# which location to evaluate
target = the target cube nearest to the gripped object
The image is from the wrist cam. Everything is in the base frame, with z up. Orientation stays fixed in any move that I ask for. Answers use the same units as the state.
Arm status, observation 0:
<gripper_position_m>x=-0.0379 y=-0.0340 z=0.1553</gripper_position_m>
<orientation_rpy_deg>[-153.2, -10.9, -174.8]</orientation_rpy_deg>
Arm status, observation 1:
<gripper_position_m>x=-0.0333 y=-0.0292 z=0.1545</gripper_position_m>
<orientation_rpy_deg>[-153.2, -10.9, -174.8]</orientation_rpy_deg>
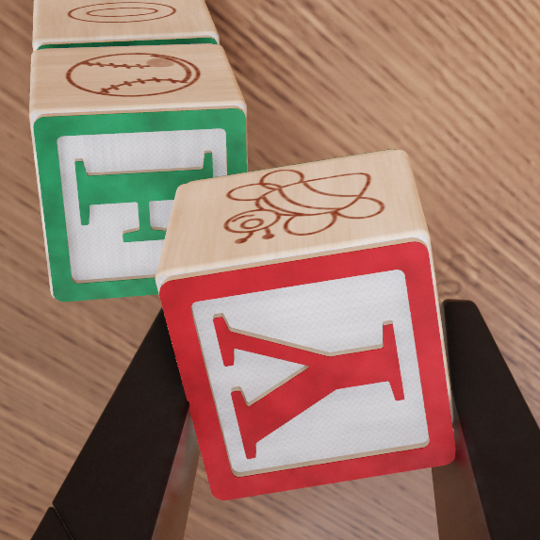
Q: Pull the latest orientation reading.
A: [-153.2, -10.9, -174.8]

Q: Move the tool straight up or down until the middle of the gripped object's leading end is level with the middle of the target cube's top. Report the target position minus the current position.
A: x=0.0000 y=0.0000 z=-0.0201
